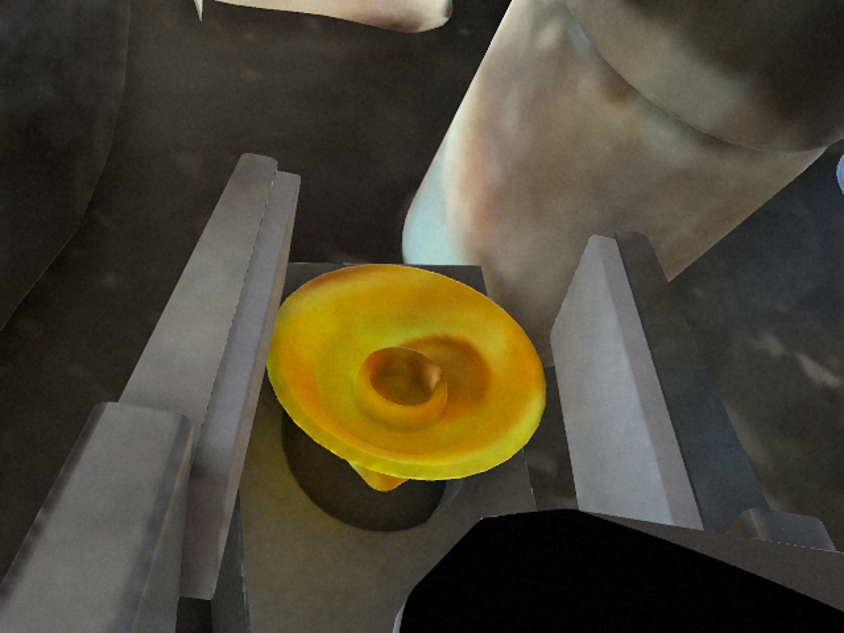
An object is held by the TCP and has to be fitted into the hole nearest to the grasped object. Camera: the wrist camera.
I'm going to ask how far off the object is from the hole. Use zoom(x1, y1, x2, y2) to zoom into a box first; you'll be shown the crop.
zoom(170, 183, 620, 633)
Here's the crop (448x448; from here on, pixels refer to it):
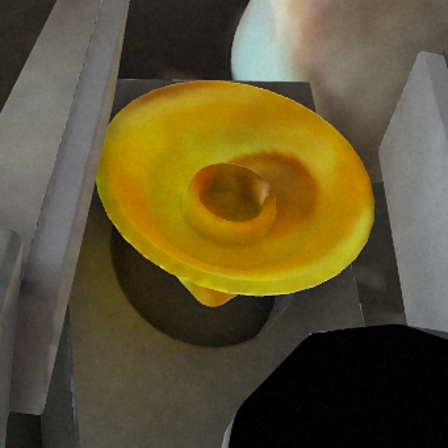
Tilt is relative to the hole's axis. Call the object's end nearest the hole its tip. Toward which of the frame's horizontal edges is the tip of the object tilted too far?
Toward the bottom edge
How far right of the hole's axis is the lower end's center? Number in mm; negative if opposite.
-0.5
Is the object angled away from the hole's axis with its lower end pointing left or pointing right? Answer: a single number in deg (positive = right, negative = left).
5
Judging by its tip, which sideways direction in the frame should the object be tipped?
Left
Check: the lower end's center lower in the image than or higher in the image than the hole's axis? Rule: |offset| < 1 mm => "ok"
Lower
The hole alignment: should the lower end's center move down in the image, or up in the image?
Up
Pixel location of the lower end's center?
[214, 253]
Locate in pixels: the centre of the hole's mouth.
[208, 248]
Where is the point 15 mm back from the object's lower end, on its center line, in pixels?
[235, 183]
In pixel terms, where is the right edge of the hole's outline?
[300, 259]
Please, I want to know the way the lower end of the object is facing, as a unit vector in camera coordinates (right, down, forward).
[-0.22, 0.71, 0.67]
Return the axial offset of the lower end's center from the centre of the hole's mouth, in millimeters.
4.7 mm
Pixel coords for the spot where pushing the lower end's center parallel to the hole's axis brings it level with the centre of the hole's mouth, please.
[205, 264]
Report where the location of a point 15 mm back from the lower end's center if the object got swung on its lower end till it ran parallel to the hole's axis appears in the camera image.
[247, 215]
